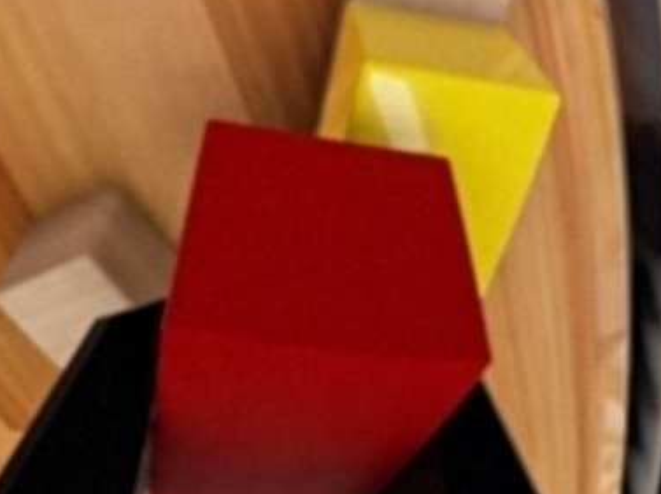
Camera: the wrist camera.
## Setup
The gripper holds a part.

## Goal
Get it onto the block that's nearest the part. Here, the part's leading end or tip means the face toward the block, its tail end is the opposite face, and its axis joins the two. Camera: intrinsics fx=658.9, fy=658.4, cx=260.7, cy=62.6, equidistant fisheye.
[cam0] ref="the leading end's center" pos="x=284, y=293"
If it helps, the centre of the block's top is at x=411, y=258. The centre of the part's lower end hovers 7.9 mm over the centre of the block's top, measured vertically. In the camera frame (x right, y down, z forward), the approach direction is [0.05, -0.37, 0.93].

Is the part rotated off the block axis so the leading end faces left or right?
right
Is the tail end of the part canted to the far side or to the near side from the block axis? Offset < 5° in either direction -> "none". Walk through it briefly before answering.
If it were straight, the part would be seen about 42° from end-on
It's seen about 53° from end-on
Its tail end leans 53 - 42 = 11° to the far side, so its leading end points to the near side
Answer: far side
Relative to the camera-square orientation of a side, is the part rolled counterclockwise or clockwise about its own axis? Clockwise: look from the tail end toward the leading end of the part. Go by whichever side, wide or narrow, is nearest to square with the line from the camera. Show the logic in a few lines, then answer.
Across its leading end, its midline runs from x=182, y=276 to x=382, y=305
Square to the camera, that would run from x=182, y=286 to x=386, y=296
So it's rolled about 9° clockwise
Answer: clockwise
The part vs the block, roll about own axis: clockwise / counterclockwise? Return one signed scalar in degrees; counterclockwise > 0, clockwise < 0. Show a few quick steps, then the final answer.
Across its leading end, its midline runs from x=182, y=276 to x=382, y=305
Matched to the block, that would run from x=182, y=278 to x=383, y=303
So it's rolled about 1° clockwise
Answer: -1
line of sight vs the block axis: 40°
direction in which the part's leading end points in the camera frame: [0.07, -0.54, 0.84]
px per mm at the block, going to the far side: 4.9
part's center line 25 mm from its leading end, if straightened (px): x=278, y=430
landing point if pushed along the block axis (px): x=285, y=259
